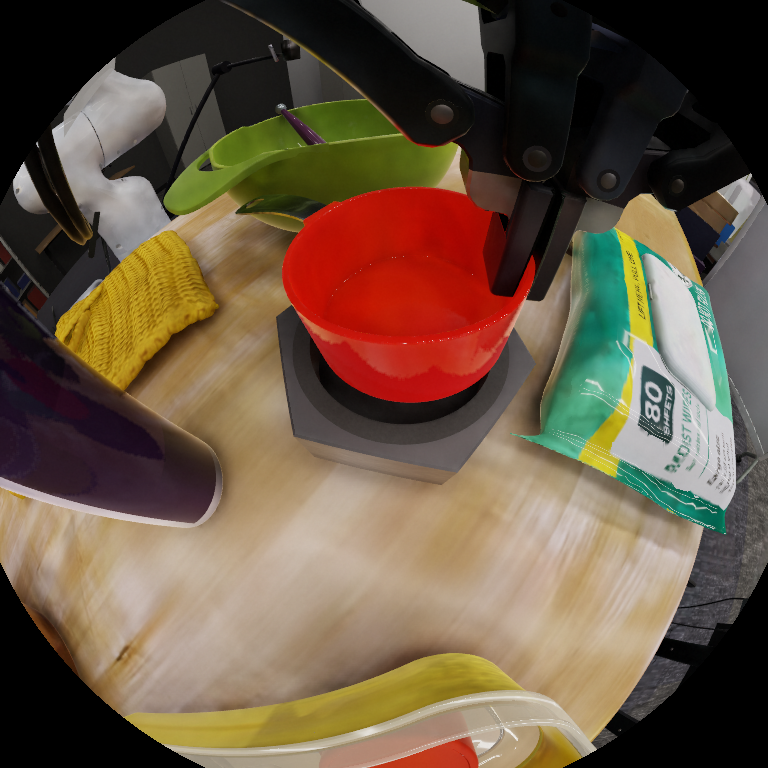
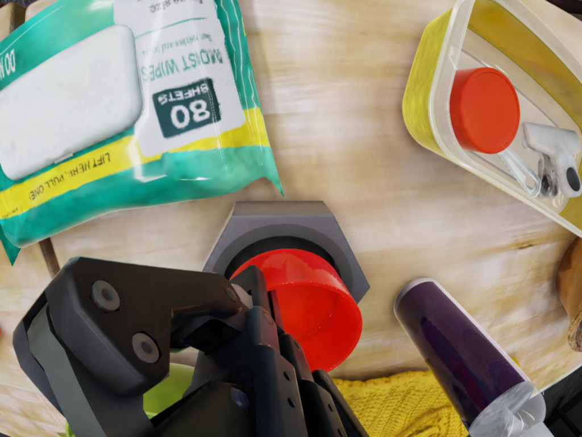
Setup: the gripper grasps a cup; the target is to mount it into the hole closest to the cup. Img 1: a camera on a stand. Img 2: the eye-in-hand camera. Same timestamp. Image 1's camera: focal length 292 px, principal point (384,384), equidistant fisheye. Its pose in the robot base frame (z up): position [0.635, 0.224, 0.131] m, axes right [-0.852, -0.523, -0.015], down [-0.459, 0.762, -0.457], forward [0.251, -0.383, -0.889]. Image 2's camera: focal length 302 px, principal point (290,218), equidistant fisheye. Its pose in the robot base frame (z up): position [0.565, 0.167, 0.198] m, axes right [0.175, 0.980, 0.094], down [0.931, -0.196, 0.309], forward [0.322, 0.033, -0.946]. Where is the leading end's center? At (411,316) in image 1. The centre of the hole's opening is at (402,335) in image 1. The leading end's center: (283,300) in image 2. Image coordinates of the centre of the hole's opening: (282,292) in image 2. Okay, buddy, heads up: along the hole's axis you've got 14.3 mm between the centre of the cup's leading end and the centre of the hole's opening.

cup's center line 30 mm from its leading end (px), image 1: (407,253)
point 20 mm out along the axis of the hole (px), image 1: (404,302)
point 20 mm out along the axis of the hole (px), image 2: (284,310)
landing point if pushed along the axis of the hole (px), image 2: (281,287)
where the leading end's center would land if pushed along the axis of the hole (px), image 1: (409,338)
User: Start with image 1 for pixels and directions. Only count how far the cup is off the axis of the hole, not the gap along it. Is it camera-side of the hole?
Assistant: Yes.
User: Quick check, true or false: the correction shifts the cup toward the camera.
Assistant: False
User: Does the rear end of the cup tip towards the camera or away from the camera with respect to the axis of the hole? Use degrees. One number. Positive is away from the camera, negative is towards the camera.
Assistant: -1.2
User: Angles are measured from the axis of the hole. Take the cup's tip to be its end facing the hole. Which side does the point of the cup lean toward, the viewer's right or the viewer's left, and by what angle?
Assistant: The viewer's right, 5.5°
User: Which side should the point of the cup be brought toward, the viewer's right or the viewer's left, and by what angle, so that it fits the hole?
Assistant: The viewer's left, 5.5°
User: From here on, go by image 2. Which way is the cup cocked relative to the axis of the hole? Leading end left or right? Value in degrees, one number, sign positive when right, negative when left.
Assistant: -3.8
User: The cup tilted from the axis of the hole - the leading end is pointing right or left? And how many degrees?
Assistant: left, 3.8°
